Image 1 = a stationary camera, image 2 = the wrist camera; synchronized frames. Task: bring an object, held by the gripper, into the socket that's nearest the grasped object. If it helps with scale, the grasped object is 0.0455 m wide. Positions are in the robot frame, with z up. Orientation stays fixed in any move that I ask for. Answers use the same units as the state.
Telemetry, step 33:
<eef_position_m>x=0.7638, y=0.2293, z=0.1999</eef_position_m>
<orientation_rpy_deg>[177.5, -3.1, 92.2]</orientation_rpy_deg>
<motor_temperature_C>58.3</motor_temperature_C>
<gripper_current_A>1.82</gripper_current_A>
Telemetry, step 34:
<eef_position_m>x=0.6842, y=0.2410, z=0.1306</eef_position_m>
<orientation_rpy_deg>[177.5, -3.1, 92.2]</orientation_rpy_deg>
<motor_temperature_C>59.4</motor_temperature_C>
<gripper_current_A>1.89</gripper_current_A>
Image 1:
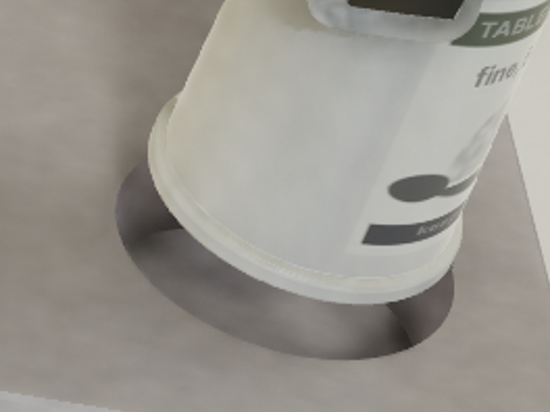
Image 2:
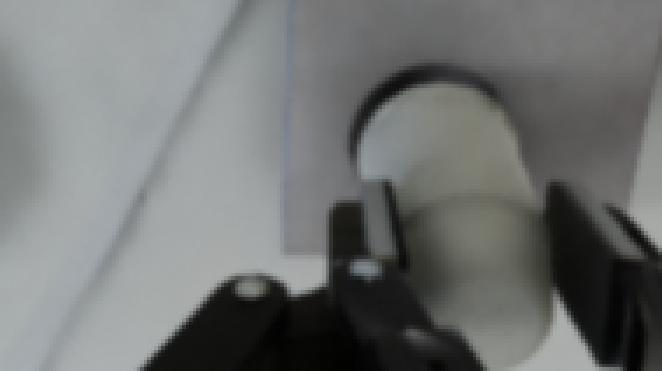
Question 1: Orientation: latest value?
[177.5, -3.1, 92.2]
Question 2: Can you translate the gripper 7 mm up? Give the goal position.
x=0.6842, y=0.2410, z=0.1376
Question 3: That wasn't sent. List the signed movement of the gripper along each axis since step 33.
x=-0.0796, y=0.0117, z=-0.0693
